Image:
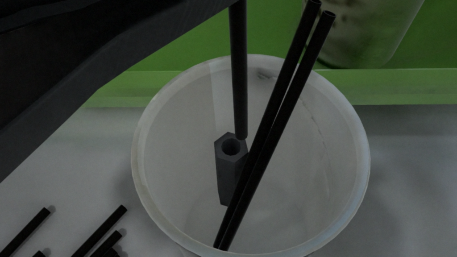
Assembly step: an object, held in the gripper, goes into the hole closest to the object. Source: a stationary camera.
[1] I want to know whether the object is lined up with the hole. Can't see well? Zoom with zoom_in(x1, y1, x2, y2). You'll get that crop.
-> zoom_in(180, 60, 350, 230)
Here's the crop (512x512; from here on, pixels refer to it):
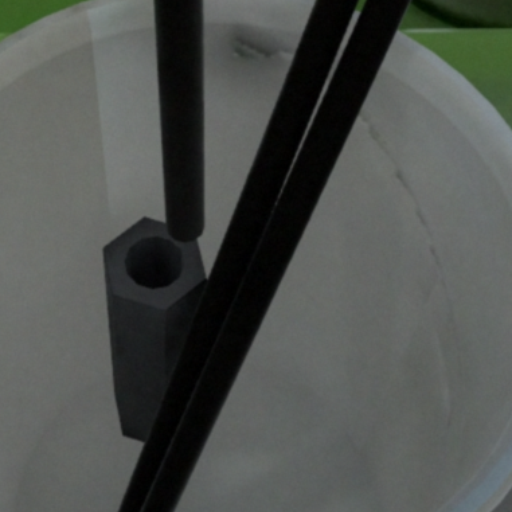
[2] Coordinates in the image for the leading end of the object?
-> (185, 225)
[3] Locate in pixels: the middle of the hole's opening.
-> (154, 262)
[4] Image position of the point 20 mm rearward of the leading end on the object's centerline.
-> (182, 124)
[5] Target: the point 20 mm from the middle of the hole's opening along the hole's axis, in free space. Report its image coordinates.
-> (153, 177)
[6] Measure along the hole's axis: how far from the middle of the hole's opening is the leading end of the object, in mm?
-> 21.1 mm
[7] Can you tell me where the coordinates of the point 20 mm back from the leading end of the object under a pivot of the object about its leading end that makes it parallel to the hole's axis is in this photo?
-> (187, 122)
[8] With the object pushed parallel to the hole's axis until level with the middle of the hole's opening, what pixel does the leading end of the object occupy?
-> (183, 311)
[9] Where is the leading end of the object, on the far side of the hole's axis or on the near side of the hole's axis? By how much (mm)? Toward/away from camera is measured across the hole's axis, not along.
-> 6.9 mm to the near side
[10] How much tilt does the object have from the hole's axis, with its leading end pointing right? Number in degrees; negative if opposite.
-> +2
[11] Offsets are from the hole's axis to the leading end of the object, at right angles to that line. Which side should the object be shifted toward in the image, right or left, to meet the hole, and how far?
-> Left, 3.6 mm
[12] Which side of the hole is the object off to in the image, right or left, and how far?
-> Right, 3.6 mm
